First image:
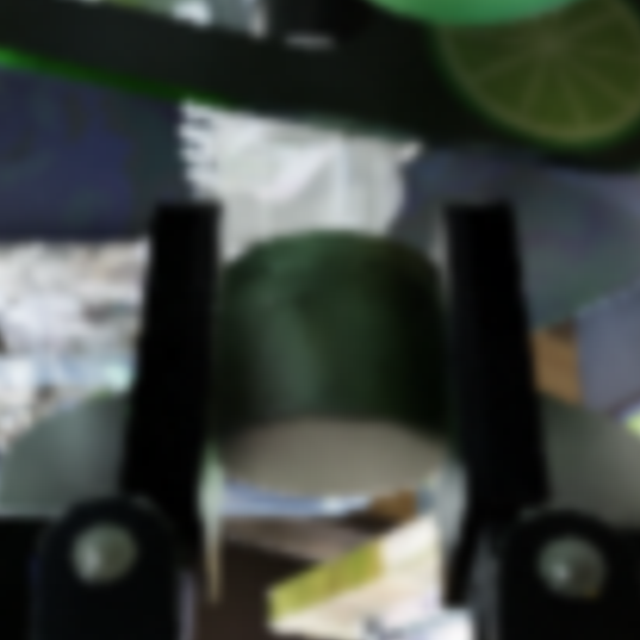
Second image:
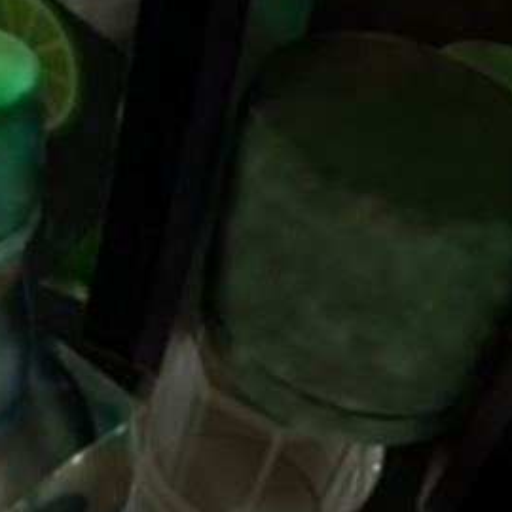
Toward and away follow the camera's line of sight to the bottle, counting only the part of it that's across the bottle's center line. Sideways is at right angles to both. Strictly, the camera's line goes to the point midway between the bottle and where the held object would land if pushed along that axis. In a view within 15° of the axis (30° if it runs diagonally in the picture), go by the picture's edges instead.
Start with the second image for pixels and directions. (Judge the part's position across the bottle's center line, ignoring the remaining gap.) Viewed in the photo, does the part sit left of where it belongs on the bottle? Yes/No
No
